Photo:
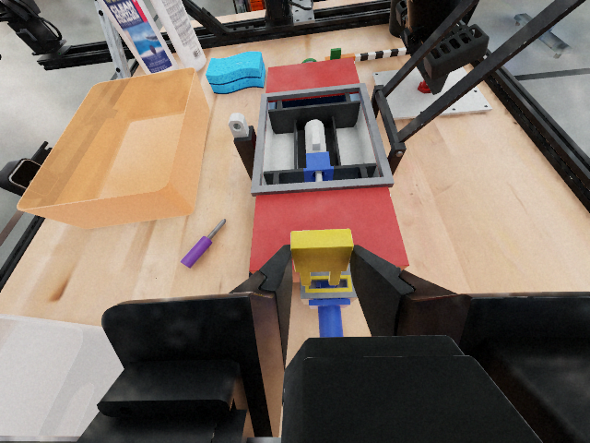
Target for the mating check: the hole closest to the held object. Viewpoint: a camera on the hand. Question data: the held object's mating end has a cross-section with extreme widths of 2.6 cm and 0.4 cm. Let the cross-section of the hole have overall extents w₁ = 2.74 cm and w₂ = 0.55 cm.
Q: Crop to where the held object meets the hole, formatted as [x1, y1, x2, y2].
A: [260, 220, 360, 320]
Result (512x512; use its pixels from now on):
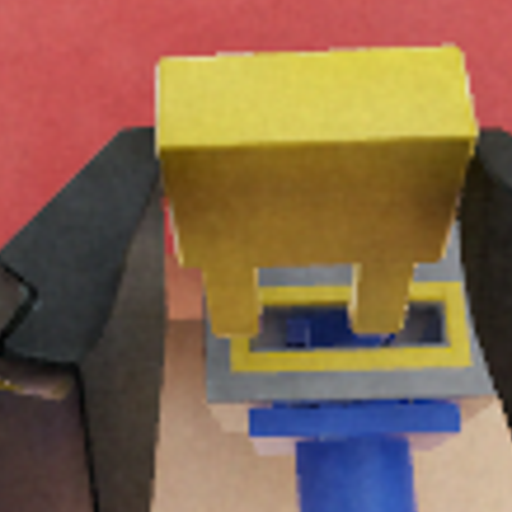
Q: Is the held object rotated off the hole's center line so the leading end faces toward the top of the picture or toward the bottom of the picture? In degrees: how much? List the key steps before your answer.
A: Leading end at [305, 330]
50 mm back along its center line: [309, 151]
If it were straight, that would be at [310, 238]
The difference has a component of 89.9 px toward the top of the picture
At about 9.6 px/mm, that's 89.9 / 9.6 = 9.4 mm
Its tail end leans asin(9.4 / 50) = 11° that way, so its leading end points toward the bottom of the picture
So: down, 11 deg
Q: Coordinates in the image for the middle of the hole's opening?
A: [347, 326]
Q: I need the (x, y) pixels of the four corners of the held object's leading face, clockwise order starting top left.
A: [218, 323], [391, 320], [393, 337], [218, 341]
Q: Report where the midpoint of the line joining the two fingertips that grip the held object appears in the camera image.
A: [306, 174]
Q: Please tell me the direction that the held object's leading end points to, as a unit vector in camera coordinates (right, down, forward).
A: [0.09, 0.61, 0.78]
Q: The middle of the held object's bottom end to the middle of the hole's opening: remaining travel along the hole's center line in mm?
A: Can't tell exactly when looking along the axis: about 0 to 11 mm. A look from the side would settle it.
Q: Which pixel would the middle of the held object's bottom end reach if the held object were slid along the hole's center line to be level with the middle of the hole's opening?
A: [304, 336]
